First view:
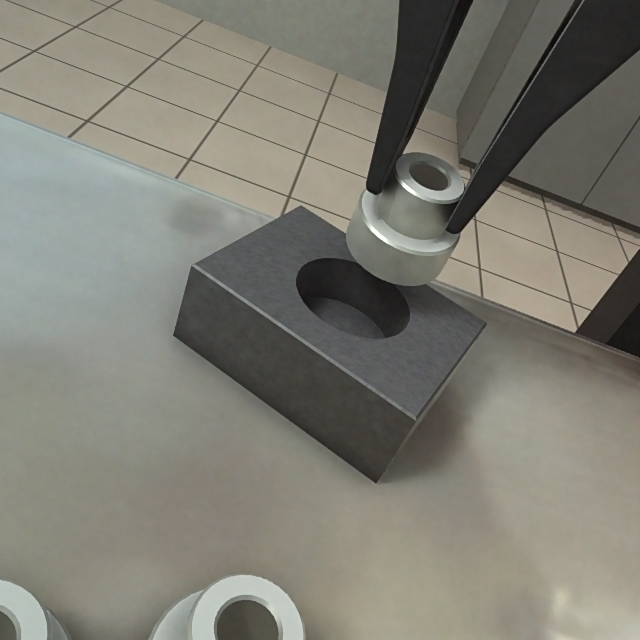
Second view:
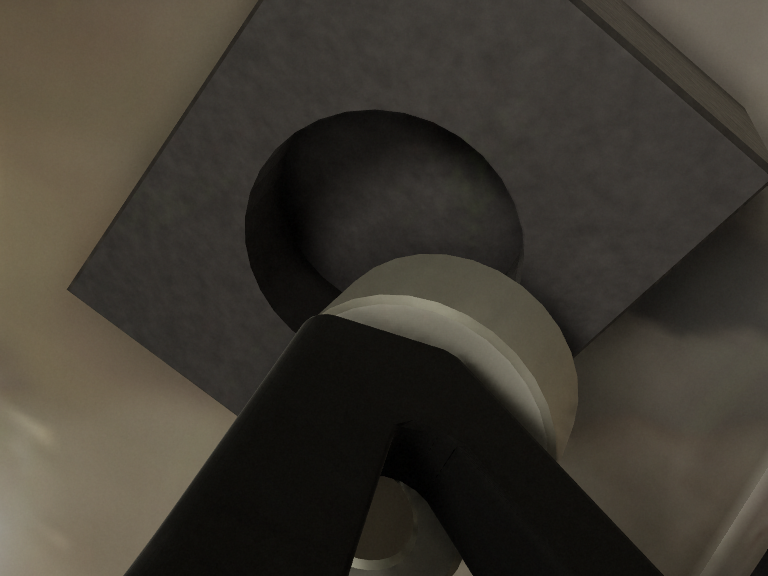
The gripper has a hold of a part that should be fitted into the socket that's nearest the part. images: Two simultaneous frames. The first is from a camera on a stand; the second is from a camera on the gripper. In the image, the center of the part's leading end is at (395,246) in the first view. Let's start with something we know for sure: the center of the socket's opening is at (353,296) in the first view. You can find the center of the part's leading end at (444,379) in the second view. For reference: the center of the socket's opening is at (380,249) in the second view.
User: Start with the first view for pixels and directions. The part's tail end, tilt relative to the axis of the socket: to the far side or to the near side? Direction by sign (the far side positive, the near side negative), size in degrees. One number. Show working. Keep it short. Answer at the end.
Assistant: Leading end at (395,246)
20 mm back along its center line: (421,193)
If it were straight, that would be at (424,187)
The difference has a component of 5.7 px to the near side
At about 1.58 px/mm, that's 5.7 / 1.58 = 3.6 mm
Its tail end leans asin(3.6 / 20) = 10° that way, so its leading end points to the far side
Final answer: -10
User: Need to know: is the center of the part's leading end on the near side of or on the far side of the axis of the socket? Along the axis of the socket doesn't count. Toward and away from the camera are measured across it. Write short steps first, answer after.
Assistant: The first view: leading end at (395,246), socket at (353,296)
The second view: leading end at (444,379), socket at (380,249)
Let g be the gap along the axis, d the offset away from the first view's camera, and s the offset to the right in the first view
s ≈ 4.6 mm
In the first view it looks 17.6 mm out along the axis: 0.83 g + 0.56 d - 0.01 s = 17.6
In the second view it looks 12.7 mm across the axis (right is positive): 1.0 d = 12.7
Solving: g = 12.7 mm, d = 12.7 mm
Final answer: far side
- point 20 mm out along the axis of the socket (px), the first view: (380,238)
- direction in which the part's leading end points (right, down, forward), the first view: [-0.26, 0.62, 0.74]
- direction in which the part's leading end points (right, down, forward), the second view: [0.36, -0.36, 0.86]
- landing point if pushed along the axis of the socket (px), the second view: (458,324)
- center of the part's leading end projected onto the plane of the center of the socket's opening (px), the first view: (378,280)
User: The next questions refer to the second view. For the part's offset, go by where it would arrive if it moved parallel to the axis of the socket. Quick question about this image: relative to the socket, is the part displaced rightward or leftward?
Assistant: It's displaced rightward.
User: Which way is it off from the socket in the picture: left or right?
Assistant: Right
